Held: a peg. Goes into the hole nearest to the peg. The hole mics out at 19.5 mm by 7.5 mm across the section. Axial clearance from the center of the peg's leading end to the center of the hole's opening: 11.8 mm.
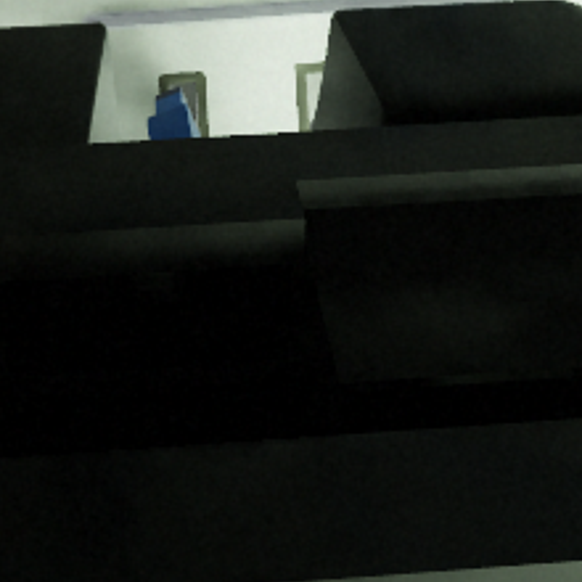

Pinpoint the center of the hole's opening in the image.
(184, 121)

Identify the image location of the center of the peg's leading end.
(181, 124)

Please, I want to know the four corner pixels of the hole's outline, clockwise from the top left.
(167, 83), (196, 81), (201, 159), (172, 161)

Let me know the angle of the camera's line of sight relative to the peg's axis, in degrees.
34

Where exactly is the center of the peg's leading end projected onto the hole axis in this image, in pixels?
(187, 145)

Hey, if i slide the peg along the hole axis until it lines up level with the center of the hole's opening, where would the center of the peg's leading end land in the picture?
(179, 102)

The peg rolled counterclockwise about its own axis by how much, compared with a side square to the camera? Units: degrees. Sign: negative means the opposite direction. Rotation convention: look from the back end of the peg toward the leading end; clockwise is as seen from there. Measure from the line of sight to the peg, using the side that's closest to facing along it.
+18

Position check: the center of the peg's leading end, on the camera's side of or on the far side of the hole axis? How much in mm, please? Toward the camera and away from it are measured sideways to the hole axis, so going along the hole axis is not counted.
4.9 mm to the camera's side

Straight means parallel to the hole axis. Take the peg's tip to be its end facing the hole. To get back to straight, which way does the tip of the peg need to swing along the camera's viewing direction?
Away from the camera

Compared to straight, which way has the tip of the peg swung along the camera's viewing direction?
Toward the camera

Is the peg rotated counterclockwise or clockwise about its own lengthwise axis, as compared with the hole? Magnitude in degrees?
19° counterclockwise
